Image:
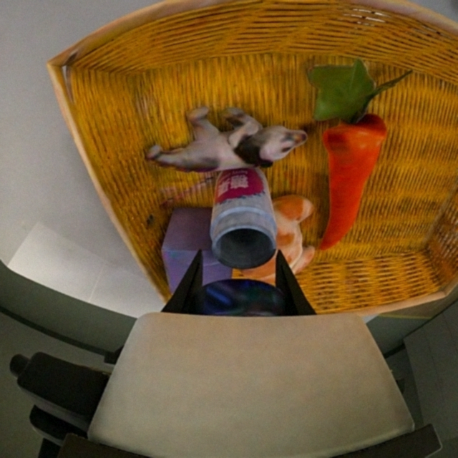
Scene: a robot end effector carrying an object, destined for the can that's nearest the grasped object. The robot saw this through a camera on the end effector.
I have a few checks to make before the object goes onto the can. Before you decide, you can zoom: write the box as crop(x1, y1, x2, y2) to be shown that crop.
crop(160, 180, 330, 350)
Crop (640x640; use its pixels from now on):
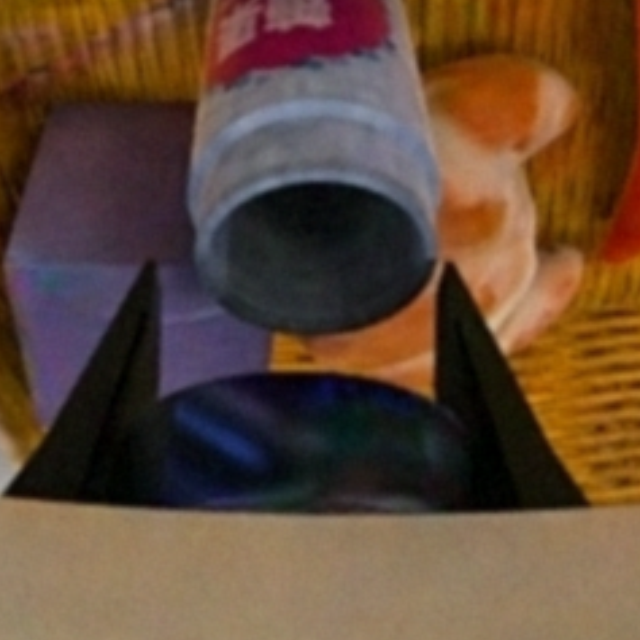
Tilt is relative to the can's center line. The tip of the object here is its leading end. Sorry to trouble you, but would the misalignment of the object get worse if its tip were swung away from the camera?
No
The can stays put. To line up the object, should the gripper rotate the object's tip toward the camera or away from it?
Rotate the tip 4° away from the camera.
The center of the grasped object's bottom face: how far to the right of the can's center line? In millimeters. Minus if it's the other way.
-3.6
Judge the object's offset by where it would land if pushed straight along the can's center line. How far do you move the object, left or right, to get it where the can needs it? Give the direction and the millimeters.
3.6 mm right
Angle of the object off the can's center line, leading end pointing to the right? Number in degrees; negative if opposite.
+1
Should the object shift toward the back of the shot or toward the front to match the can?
Toward the front
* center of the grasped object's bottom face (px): (297, 456)
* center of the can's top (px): (317, 262)
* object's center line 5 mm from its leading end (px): (296, 487)
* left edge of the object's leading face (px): (128, 452)
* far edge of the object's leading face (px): (299, 518)
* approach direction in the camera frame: [0.02, -0.67, 0.74]
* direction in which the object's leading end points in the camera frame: [0.04, -0.73, 0.68]
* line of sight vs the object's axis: 64°
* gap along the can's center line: 33.0 mm
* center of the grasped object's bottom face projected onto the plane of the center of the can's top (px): (295, 284)
